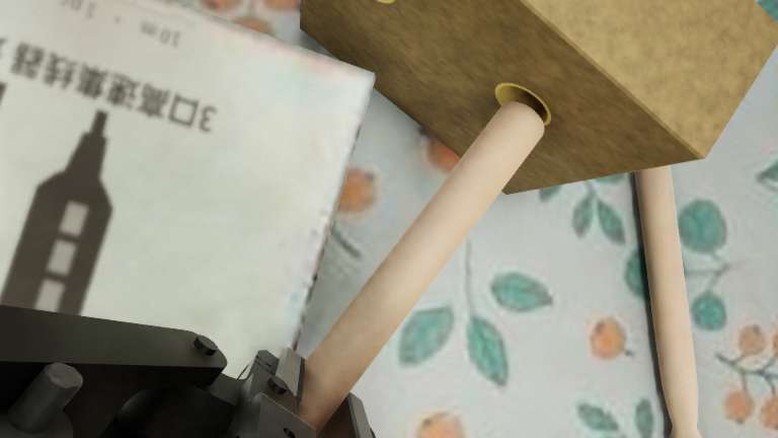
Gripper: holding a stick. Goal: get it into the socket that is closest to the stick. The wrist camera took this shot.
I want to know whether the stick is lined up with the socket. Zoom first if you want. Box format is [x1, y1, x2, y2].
[420, 20, 630, 230]
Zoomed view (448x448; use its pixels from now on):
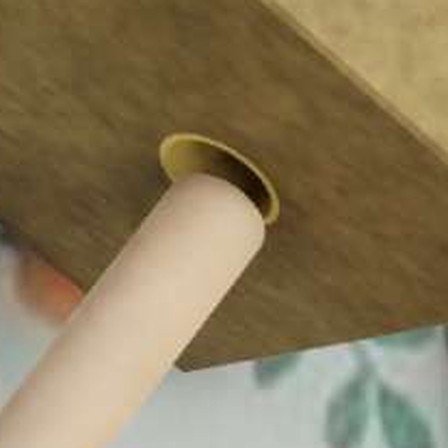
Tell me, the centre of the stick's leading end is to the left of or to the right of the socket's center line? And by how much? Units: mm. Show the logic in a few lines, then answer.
Leading end at [231, 195], socket at [217, 181]
Gap along the axis ≈ 1.8 mm
Pushed straight in, it lands at [238, 186]
Its miss has a component of 19.2 px right
Scale that way ≈ 6.61 px/mm
Offset = 19.2 / 6.61 = 2.9 mm
Answer: right, 2.9 mm
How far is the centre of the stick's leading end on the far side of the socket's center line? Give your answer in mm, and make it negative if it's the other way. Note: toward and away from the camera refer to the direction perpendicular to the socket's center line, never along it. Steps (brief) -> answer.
Leading end at [231, 195], socket at [217, 181]
Gap along the axis ≈ 1.8 mm
Pushed straight in, it lands at [238, 186]
Its miss has a component of 7.3 px to the near side
Scale that way ≈ 3.19 px/mm
Offset = 7.3 / 3.19 = 2.3 mm
Answer: -2.3
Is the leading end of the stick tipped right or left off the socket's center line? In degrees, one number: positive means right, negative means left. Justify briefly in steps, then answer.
Leading end at [231, 195]
30 mm back along its center line: [113, 351]
If it were straight, that would be at [119, 352]
The difference has a component of 6.4 px left
At about 6.83 px/mm, that's 6.4 / 6.83 = 0.9 mm
Its tail end leans asin(0.9 / 30) = 2° that way, so its leading end points right
Answer: 2
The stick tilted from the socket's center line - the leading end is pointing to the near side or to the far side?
near side
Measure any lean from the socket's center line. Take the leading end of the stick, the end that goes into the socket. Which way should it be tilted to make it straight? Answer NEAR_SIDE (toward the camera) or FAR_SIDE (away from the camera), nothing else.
FAR_SIDE
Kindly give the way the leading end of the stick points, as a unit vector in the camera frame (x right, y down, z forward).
[0.61, -0.79, 0.09]
